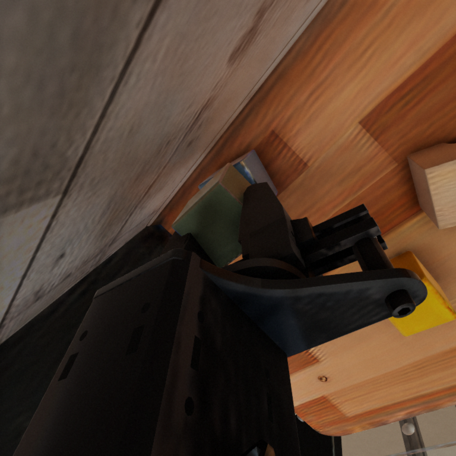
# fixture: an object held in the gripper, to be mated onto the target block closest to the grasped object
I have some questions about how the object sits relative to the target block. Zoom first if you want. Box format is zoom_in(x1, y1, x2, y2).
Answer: zoom_in(170, 120, 300, 250)
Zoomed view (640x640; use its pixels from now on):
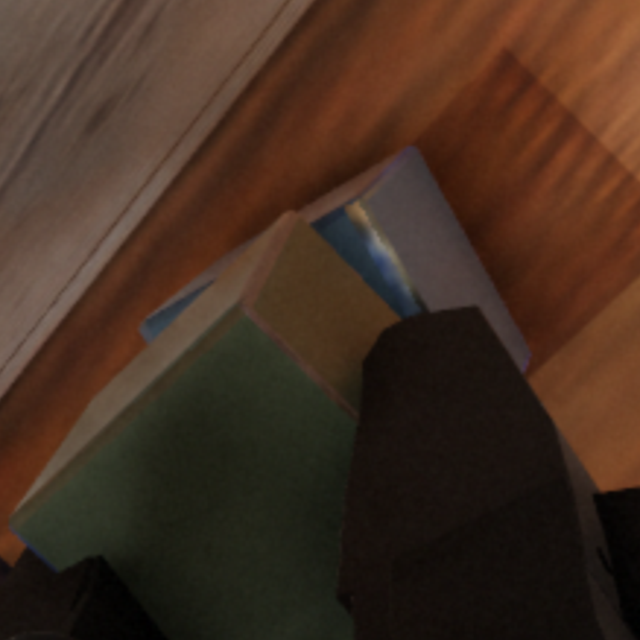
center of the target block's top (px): x=311, y=385
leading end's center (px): x=291, y=408
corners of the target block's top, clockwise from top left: x=130, y=327, x=356, y=195, x=499, y=444, x=272, y=549
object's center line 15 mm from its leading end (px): x=269, y=469
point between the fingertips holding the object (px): x=300, y=483
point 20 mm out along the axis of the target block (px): x=255, y=457
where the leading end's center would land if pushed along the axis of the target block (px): x=310, y=383
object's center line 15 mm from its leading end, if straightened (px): x=246, y=466

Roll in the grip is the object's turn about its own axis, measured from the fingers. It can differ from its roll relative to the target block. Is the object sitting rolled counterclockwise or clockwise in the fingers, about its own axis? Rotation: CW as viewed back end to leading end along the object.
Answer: counterclockwise

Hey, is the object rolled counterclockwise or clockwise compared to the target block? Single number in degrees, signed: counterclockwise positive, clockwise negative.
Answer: 12

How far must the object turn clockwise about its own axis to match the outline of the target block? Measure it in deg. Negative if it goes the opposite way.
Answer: 12

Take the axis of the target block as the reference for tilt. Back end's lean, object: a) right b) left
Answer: a

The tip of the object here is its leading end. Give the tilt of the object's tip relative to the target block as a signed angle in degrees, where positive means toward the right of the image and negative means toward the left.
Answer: -8°
